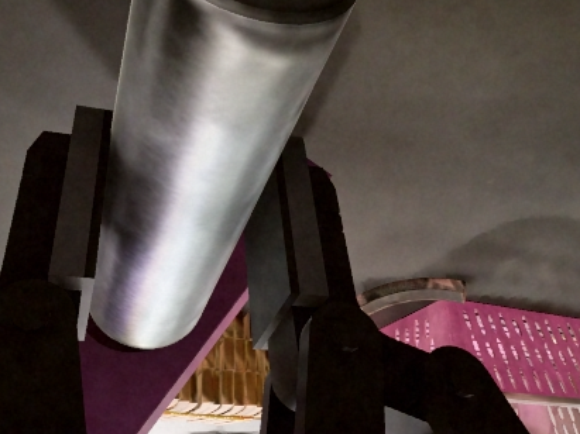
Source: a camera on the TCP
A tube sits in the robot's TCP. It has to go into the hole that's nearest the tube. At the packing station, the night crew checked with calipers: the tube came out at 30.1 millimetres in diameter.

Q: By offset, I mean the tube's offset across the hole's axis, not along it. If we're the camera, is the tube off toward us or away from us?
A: toward us
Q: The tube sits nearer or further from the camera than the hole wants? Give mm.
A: Nearer, 6 mm.
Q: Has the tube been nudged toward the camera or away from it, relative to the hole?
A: Toward it
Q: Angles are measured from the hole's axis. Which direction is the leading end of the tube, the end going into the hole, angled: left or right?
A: left
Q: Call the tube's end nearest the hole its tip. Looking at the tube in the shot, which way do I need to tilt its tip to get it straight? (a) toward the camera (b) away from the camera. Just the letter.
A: b
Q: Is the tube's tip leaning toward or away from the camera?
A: It's leaning toward the camera.
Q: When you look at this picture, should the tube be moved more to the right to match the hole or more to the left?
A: left
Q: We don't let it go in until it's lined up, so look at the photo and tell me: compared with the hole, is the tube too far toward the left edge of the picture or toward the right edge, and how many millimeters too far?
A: Toward the right edge, 3 mm
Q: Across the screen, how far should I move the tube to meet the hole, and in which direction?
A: 3 mm to the left
